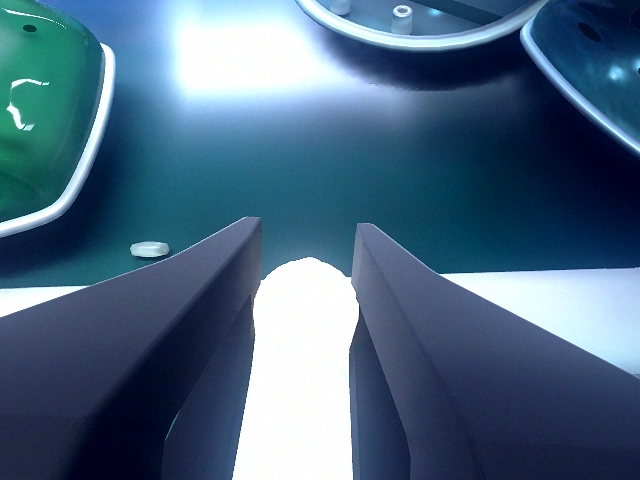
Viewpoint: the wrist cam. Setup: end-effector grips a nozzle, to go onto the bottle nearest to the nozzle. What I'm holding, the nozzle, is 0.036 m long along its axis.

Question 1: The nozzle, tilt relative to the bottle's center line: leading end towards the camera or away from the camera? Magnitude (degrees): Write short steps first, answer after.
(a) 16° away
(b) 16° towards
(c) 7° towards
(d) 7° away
If it were straight, the nozzle would be seen about 30° from end-on
It's seen about 14° from end-on
Its top leans 30 - 14 = 16° towards the camera, so its leading end points away from the camera
Final answer: a
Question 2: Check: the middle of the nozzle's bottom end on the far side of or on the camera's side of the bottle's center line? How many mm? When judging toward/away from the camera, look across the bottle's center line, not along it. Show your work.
Leading end at (303, 335), bottle at (270, 399)
Gap along the axis ≈ 18.6 mm
Pushed straight on, it lands at (309, 382)
Its miss has a component of 10.2 px away from the camera
Scale that way ≈ 4.61 px/mm
Offset = 10.2 / 4.61 = 2.2 mm
Final answer: far side, 2.2 mm
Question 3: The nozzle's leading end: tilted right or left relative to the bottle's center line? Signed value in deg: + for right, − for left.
0
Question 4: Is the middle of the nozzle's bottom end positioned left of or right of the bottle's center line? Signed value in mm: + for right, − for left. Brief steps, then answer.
Leading end at (303, 335), bottle at (270, 399)
Gap along the axis ≈ 18.6 mm
Pushed straight on, it lands at (309, 382)
Its miss has a component of 40.5 px right
Scale that way ≈ 5.03 px/mm
Offset = 40.5 / 5.03 = 8.1 mm
Final answer: 8.1
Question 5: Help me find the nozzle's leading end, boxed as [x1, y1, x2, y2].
[256, 290, 351, 383]
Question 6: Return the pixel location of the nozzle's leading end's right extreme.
(350, 327)
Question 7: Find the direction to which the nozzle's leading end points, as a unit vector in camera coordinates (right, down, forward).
[-0.02, 0.37, 0.93]
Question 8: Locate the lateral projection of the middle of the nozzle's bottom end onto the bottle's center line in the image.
(260, 354)
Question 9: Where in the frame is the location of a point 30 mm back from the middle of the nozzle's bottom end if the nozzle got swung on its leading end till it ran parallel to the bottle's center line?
(292, 229)
